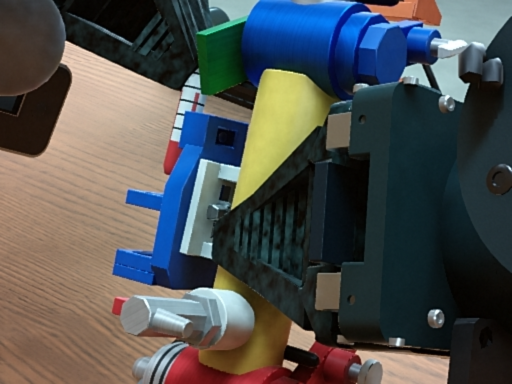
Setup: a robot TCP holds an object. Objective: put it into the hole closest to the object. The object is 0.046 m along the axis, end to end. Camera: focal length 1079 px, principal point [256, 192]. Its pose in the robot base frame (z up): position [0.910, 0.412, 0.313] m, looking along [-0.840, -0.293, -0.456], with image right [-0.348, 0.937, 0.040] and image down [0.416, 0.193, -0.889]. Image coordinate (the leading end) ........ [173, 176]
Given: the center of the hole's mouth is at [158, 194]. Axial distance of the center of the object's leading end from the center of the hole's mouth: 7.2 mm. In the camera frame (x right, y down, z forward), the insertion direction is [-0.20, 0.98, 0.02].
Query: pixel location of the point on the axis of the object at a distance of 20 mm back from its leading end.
[187, 120]

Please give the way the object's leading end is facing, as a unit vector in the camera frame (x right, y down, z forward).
[-0.24, 0.97, -0.02]

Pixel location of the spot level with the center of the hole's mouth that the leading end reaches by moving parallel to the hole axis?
[169, 196]

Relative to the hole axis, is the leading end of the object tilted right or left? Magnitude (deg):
3° left

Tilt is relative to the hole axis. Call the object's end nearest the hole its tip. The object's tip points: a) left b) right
a

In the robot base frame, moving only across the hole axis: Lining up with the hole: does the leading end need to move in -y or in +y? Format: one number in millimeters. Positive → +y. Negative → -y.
-2

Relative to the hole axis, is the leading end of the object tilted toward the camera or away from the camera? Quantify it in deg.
2° toward

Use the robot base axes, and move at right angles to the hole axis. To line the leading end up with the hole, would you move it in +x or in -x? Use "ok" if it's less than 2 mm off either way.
+x

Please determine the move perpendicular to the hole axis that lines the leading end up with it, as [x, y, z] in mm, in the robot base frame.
[4.3, -2.2, 2.2]

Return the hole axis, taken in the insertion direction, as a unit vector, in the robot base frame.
[0.46, 0.00, -0.89]
